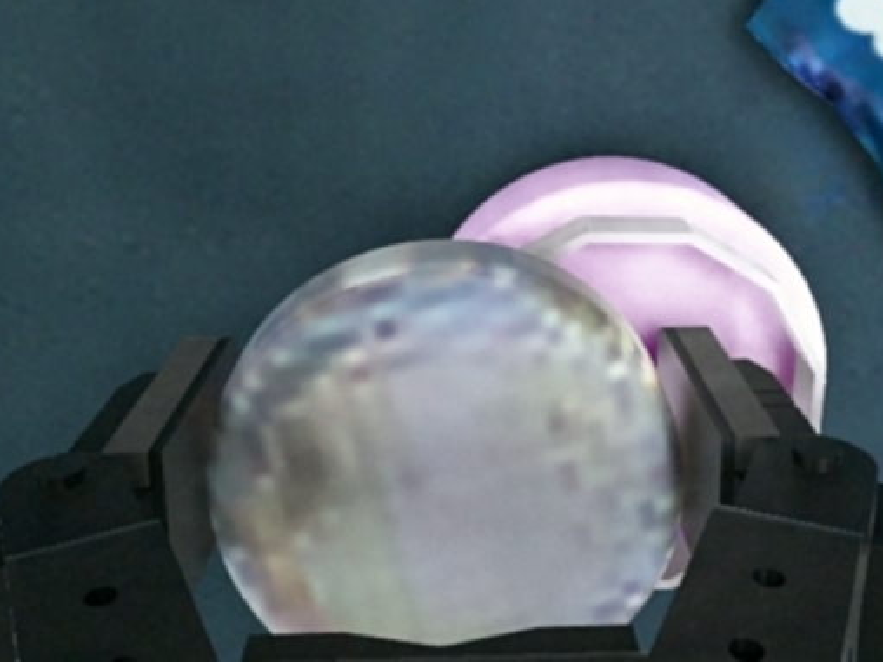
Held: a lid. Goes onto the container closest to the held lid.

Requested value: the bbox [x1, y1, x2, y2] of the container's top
[435, 232, 823, 590]
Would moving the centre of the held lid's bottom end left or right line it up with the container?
right
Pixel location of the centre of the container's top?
(630, 419)
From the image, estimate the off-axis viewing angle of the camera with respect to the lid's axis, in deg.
29
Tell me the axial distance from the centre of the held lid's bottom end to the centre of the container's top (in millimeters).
4.0
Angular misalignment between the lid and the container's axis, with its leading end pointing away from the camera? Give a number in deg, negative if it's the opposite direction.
0
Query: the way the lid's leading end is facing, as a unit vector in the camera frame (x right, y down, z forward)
[-0.03, -0.23, 0.97]
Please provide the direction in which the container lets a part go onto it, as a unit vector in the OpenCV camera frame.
[-0.03, -0.22, 0.98]
